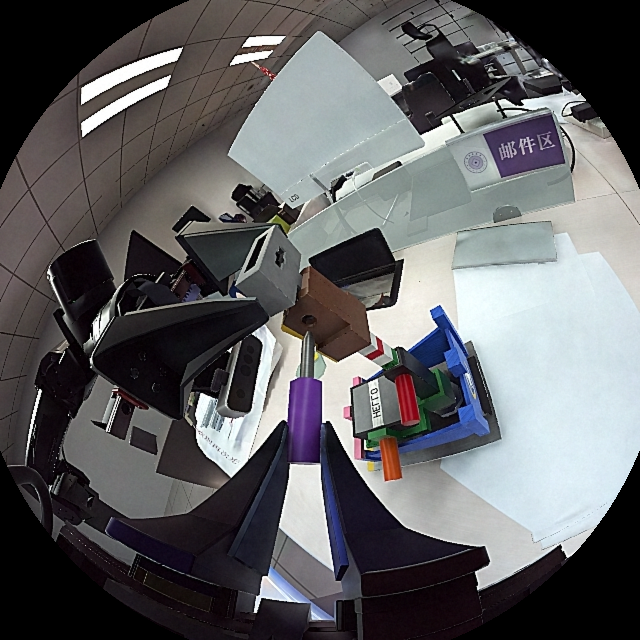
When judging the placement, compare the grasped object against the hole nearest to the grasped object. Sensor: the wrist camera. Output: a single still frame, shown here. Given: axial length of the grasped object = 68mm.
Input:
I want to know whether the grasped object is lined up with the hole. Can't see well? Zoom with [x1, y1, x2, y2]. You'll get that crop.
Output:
[250, 300, 350, 400]
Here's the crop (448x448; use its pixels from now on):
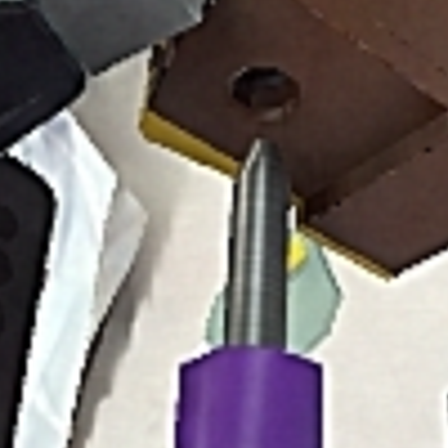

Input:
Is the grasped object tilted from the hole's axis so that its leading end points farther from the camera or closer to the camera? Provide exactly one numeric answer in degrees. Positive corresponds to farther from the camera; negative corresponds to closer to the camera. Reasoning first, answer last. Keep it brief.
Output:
Leading end at [263, 147]
30 mm back along its center line: [253, 374]
If it were straight, that would be at [253, 367]
The difference has a component of 7.9 px farther from the camera
At about 4.27 px/mm, that's 7.9 / 4.27 = 1.9 mm
Its back end leans asin(1.9 / 30) = 4° that way, so its leading end points closer to the camera
So: -4

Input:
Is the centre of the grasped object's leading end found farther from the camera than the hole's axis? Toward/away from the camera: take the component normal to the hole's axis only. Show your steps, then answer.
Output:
Leading end at [263, 147], hole at [262, 93]
Gap along the axis ≈ 2.8 mm
Pushed straight in, it lands at [264, 129]
Its miss has a component of 36.2 px farther from the camera
Scale that way ≈ 5.44 px/mm
Offset = 36.2 / 5.44 = 6.7 mm
So: Yes

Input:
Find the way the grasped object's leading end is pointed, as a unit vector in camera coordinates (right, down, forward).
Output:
[0.01, -0.78, 0.63]
